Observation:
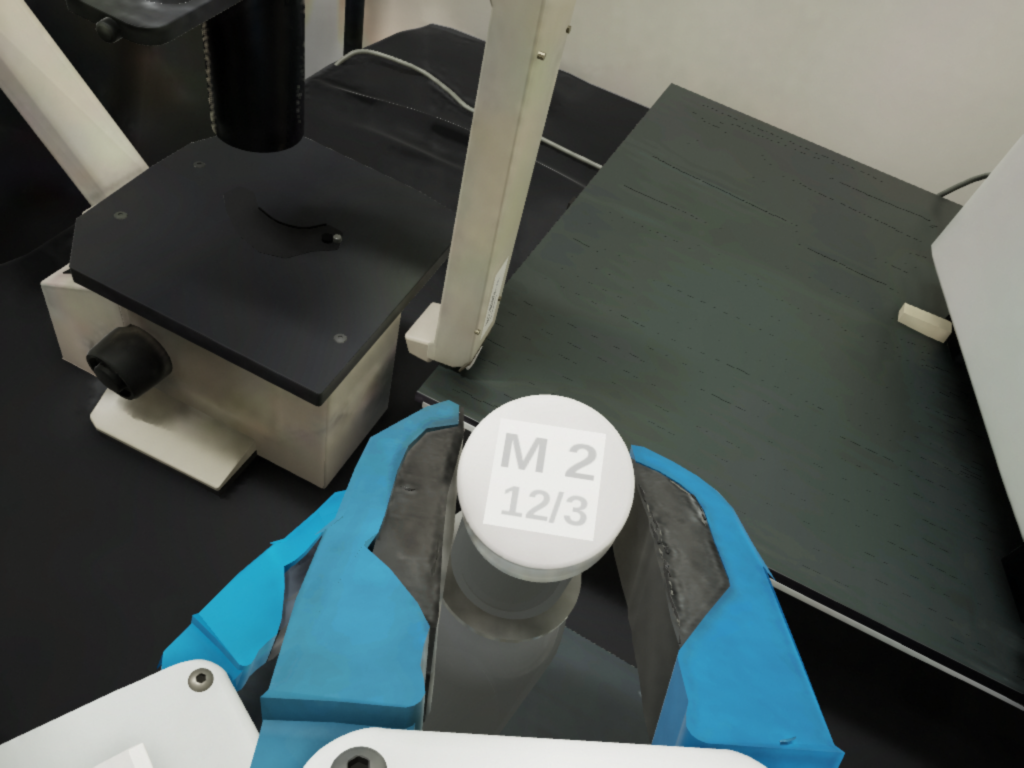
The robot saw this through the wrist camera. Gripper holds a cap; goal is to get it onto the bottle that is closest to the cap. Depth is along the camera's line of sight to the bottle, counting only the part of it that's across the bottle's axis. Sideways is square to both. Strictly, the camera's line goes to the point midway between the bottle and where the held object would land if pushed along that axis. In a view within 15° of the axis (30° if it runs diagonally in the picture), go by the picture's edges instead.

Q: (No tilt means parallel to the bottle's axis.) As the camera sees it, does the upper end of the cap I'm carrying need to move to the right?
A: Yes
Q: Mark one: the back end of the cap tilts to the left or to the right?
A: left
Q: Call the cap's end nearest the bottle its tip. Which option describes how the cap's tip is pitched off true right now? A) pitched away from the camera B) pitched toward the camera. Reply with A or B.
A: A
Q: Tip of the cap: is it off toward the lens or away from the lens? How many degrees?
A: Away from the lens, 26°
